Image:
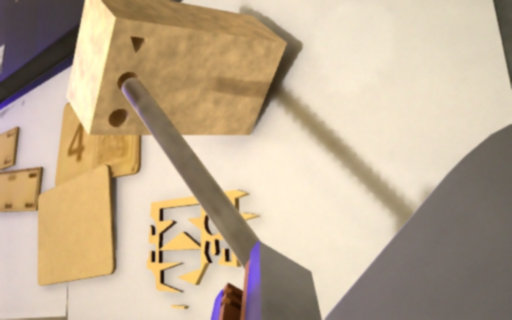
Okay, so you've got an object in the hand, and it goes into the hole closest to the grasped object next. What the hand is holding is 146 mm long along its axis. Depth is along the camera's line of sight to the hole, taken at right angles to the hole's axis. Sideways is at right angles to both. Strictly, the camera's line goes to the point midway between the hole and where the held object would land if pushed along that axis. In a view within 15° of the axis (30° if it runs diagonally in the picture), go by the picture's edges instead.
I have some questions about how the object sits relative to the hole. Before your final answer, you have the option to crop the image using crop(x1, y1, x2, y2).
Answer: crop(70, 20, 180, 130)
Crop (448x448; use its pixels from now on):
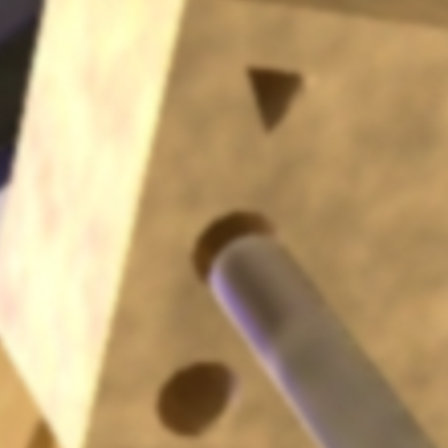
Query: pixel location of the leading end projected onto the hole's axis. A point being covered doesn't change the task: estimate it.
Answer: x=282, y=313
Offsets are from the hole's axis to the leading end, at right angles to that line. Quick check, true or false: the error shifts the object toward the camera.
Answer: True
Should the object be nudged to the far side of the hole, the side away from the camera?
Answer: Yes
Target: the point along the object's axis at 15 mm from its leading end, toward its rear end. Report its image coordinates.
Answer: x=313, y=358
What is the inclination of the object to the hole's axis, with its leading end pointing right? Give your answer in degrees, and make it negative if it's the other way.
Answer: 0.7
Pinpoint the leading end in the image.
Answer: x=251, y=271
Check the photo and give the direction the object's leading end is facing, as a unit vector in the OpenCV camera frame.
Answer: [-0.51, -0.60, 0.62]
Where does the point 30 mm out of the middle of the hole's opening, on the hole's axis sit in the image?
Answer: x=359, y=415
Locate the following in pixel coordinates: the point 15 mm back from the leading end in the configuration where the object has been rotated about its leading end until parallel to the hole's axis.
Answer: x=314, y=355
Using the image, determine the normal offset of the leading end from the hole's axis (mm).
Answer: 5.9
